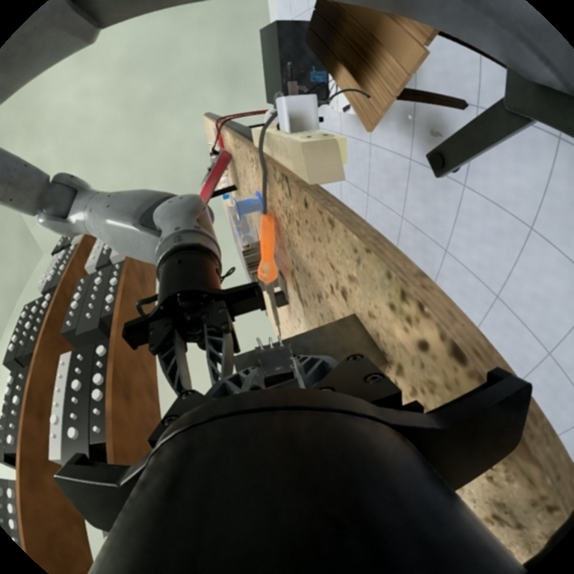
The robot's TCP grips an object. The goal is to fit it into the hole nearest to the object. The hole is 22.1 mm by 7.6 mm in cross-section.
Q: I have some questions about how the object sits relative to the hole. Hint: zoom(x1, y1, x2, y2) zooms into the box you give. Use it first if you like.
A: zoom(230, 310, 330, 410)
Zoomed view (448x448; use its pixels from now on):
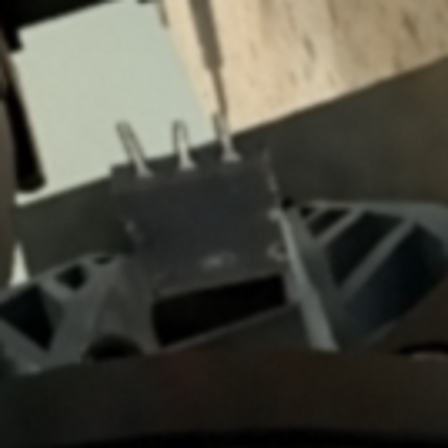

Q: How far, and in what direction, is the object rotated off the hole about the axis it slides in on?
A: 12 degrees clockwise

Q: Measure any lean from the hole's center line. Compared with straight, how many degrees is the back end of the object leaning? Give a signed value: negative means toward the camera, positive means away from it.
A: +5°

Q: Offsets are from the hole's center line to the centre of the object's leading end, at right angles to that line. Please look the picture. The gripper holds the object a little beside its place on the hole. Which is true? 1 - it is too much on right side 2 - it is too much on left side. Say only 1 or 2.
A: 1

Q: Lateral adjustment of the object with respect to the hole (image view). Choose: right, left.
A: Left

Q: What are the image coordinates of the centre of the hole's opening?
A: (220, 303)

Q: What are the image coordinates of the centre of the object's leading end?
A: (225, 270)

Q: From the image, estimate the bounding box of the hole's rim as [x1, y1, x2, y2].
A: [142, 257, 300, 350]

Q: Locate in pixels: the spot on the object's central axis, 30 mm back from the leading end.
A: (179, 143)

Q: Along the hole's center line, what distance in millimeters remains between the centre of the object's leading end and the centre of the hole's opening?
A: 9 mm

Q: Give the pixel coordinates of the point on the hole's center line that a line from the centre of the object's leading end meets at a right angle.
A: (213, 276)

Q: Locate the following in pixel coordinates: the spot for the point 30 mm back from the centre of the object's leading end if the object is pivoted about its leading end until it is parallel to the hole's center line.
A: (197, 156)

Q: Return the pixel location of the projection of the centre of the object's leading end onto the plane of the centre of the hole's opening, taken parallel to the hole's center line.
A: (231, 297)
